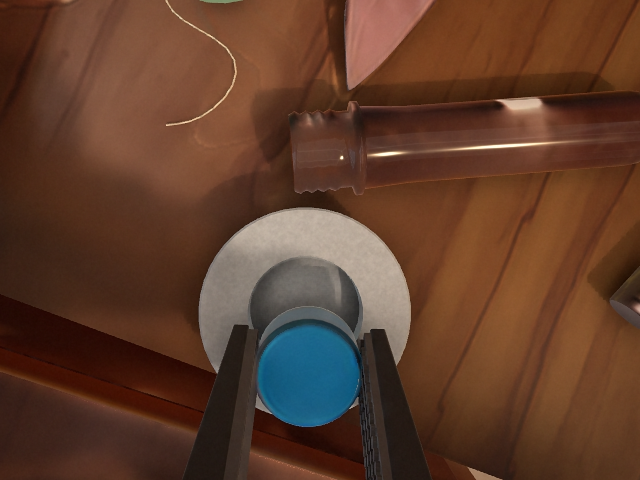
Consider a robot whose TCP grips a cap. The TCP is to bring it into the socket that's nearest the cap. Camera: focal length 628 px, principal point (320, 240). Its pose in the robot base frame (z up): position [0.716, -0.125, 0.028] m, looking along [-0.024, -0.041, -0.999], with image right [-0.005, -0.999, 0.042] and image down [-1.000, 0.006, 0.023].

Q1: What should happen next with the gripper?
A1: Swing the cap's tail end 4° up in the image, pivoting on its leading end. Shift the cap 13 mm up in the image. Then push it straight in.
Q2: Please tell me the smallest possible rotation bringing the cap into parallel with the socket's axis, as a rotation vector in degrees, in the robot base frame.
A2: [1, 4, 0]
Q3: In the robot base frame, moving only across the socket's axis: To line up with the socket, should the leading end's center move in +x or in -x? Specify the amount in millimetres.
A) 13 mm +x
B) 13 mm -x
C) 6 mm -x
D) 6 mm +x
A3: A
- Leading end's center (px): (308, 355)
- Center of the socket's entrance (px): (305, 313)
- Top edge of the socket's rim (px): (305, 256)
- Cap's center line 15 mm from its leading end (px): (308, 368)
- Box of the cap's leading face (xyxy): [258, 305, 357, 403]
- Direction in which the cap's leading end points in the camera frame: [-0.02, -0.09, 1.00]
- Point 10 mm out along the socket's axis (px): (306, 318)
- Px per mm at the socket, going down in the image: 3.0
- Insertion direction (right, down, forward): [-0.04, -0.02, 1.00]
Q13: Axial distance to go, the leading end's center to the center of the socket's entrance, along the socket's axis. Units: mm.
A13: Unclear when looking along the axis: probably 0 to 21 mm. A look from the side would help.
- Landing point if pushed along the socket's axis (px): (307, 353)
